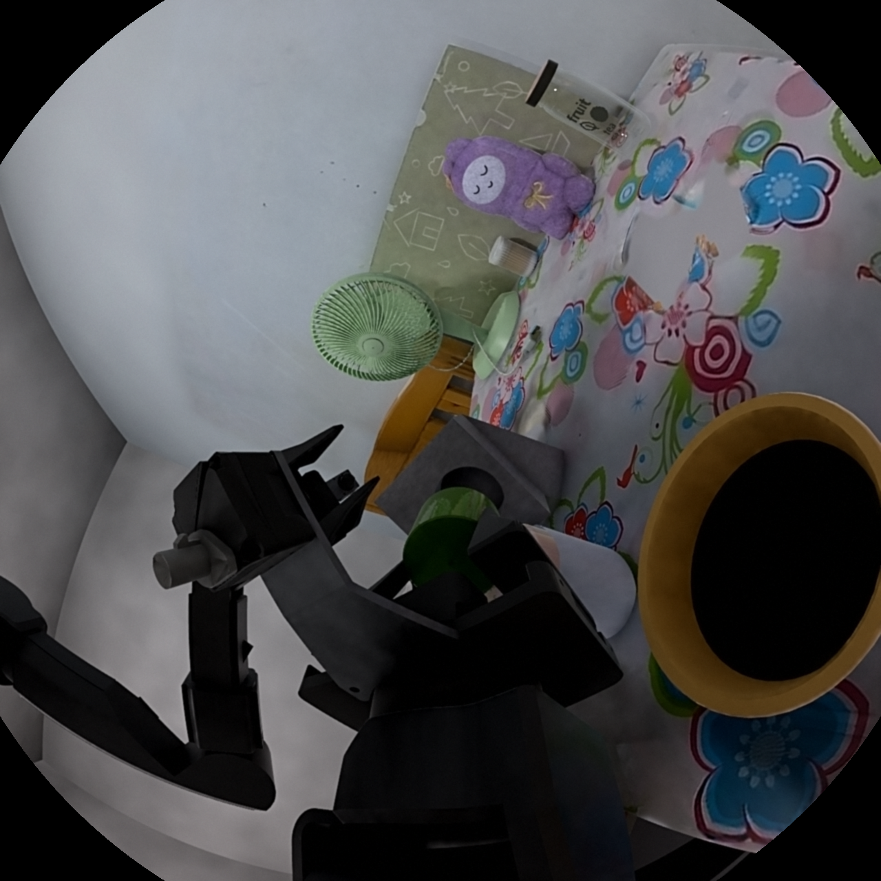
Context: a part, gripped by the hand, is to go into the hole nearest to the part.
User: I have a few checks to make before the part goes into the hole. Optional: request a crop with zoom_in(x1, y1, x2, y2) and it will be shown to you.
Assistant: zoom_in(320, 410, 490, 580)
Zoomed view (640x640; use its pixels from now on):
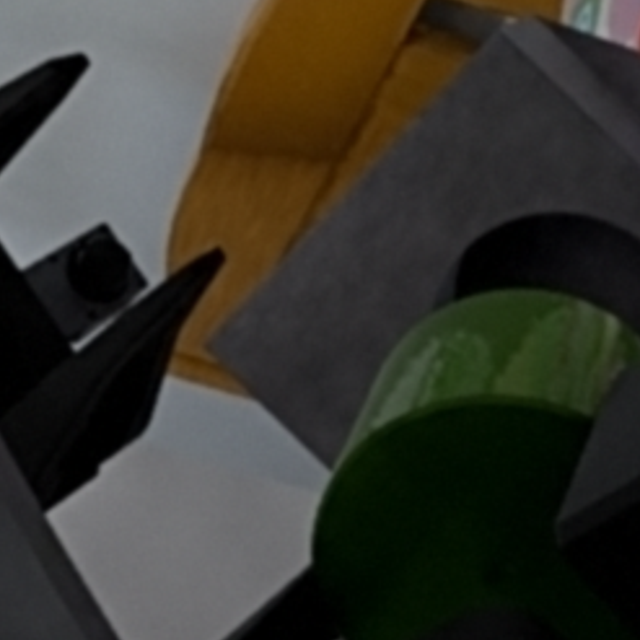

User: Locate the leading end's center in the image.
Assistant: (523, 439)

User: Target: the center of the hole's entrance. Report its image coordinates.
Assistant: (560, 342)

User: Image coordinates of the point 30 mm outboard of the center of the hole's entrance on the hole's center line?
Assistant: (541, 392)

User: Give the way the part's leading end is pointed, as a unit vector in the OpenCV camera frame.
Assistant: [0.12, -0.17, 0.98]

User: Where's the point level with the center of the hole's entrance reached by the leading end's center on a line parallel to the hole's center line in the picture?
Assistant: (556, 352)

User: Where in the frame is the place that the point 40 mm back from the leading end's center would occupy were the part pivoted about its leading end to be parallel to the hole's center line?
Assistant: (482, 543)

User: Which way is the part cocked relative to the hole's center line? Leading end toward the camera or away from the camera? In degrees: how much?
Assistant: toward, 1°

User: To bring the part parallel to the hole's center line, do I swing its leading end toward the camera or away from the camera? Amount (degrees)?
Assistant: away, 1°

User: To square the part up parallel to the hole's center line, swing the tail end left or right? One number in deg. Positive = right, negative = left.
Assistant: -4

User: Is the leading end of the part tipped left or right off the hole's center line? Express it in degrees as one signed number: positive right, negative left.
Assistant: -4

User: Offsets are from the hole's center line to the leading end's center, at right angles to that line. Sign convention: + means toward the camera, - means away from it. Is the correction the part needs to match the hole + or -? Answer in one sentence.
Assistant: The correction is +.
